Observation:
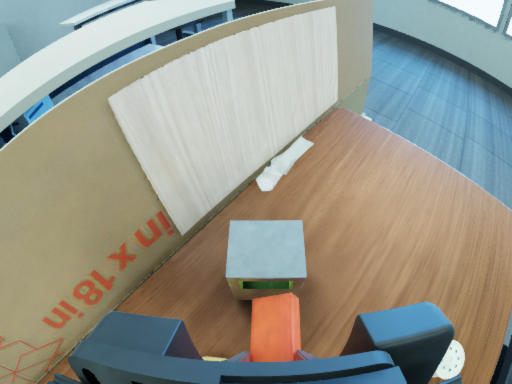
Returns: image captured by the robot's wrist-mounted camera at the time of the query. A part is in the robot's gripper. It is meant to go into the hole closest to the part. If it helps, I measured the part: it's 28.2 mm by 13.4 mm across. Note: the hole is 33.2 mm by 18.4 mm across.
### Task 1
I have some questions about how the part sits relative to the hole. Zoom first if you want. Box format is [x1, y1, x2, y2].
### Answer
[190, 244, 330, 384]
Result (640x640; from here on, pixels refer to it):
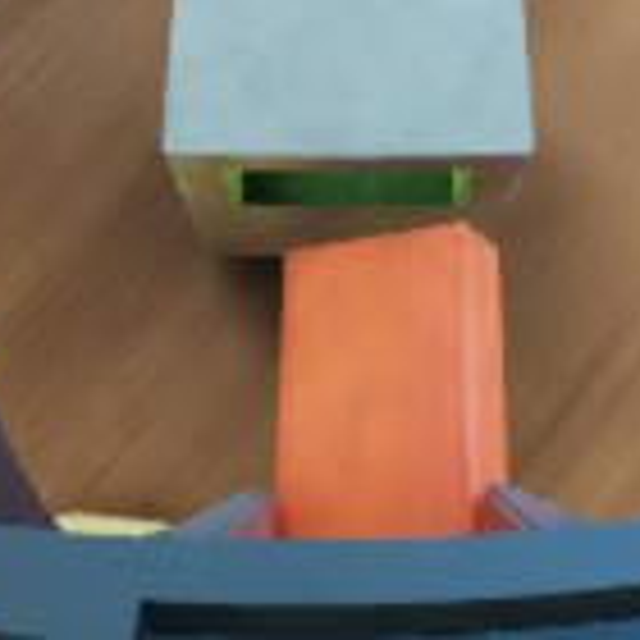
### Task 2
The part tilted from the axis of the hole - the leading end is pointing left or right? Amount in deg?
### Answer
0°
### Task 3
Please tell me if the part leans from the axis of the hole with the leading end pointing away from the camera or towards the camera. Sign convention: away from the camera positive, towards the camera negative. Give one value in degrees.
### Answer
5
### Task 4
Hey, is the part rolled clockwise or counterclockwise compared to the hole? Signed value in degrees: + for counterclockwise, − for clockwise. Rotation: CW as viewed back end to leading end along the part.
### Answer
28
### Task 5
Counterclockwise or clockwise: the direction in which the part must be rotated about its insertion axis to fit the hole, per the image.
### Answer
clockwise
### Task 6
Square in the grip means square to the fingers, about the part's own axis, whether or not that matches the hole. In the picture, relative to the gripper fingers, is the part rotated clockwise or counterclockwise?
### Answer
It's rotated counterclockwise.
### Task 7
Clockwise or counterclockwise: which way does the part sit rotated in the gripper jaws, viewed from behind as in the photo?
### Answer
Counterclockwise
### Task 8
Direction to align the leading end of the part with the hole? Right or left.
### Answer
Left
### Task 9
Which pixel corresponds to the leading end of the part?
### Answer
(391, 249)
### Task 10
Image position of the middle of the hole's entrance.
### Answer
(347, 189)
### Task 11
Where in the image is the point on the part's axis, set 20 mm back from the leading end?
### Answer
(391, 381)
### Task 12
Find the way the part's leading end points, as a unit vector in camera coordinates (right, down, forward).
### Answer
[0.03, -0.73, 0.68]
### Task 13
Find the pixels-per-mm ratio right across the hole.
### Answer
6.8
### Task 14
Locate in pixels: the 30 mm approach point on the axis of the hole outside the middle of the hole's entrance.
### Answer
(346, 387)
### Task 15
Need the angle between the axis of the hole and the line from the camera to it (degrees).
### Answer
73
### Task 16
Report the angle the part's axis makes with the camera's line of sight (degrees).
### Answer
71
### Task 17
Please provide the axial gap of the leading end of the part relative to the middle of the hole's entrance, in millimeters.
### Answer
9.5
